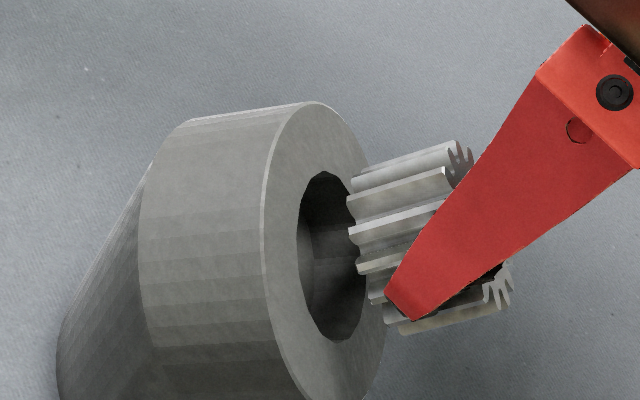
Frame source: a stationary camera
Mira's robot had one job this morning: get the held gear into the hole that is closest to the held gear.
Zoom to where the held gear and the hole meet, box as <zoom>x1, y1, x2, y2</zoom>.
<zoom>110, 60, 450, 400</zoom>
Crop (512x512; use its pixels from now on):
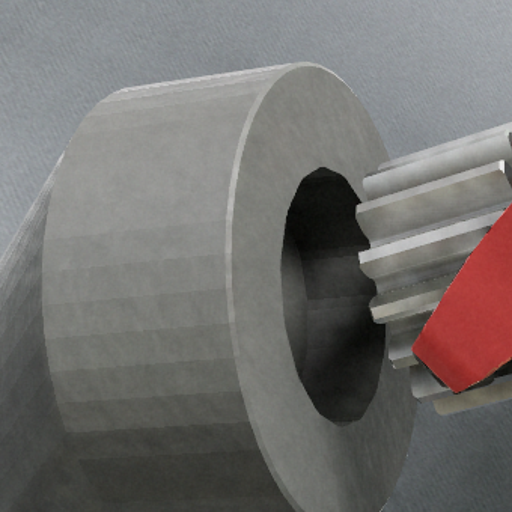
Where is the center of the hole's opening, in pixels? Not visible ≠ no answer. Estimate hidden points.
(336, 296)
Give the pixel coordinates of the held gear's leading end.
(414, 289)
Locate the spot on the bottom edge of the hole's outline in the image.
(348, 426)
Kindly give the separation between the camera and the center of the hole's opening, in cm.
30.3 cm
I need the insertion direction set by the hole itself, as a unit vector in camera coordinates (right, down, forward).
[-0.91, 0.10, 0.40]
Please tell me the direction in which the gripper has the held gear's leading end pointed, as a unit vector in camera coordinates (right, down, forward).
[-0.87, 0.27, 0.40]
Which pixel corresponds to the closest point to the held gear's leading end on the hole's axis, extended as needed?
(415, 289)
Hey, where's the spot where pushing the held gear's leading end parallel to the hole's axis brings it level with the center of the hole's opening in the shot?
(335, 296)
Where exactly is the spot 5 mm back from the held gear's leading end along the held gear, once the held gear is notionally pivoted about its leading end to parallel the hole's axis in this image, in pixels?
(443, 286)
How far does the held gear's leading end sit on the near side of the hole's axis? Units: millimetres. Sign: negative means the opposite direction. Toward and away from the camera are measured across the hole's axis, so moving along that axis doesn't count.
0.4
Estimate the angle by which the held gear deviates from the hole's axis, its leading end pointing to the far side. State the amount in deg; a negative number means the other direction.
1
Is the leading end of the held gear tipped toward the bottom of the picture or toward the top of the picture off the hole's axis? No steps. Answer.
Down
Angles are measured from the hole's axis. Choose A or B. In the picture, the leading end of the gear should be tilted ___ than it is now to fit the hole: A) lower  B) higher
B
